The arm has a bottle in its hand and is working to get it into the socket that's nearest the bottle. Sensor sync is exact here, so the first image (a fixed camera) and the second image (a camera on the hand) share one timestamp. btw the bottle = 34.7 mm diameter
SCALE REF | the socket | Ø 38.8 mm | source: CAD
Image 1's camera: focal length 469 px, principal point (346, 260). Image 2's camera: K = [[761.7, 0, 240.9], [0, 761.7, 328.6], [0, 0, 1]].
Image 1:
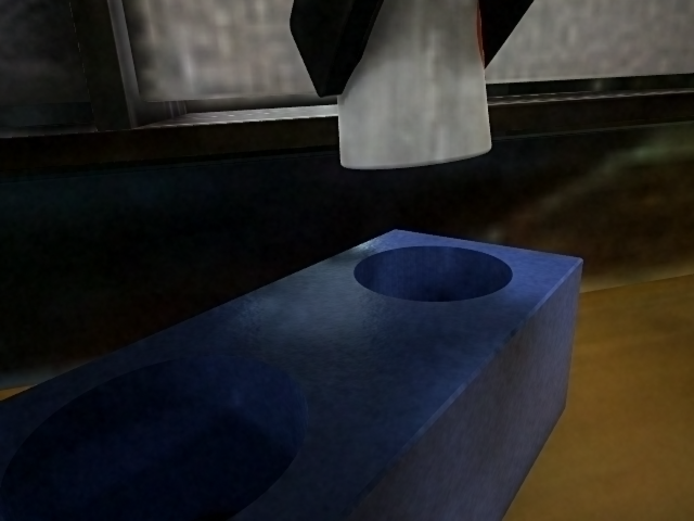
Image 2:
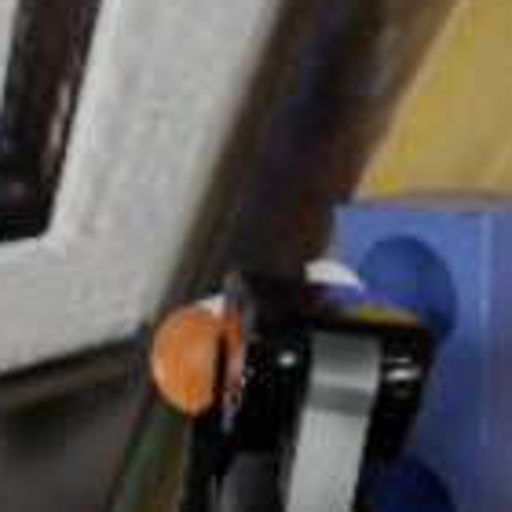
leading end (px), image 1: (414, 157)
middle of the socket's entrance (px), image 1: (430, 269)
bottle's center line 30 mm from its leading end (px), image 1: (403, 16)
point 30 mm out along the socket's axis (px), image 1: (431, 147)
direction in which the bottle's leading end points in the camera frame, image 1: [0.12, 0.94, 0.30]
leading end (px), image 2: (334, 318)
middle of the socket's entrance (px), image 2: (404, 296)
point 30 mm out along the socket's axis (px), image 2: (339, 317)
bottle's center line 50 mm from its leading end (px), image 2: (193, 362)
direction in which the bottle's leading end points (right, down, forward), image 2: [0.80, -0.24, 0.55]
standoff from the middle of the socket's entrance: 27.7 mm
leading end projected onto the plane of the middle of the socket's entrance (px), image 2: (394, 298)
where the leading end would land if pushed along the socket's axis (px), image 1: (414, 268)

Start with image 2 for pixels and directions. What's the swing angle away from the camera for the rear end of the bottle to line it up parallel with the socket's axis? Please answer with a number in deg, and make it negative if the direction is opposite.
-4

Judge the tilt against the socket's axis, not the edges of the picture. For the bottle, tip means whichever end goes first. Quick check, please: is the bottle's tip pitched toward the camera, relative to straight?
Yes

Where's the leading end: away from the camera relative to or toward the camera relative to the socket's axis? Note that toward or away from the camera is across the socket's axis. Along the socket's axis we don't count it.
away

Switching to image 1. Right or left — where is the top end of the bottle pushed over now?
It is pushed over to the left.

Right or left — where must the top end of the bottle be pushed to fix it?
It must be pushed to the right.
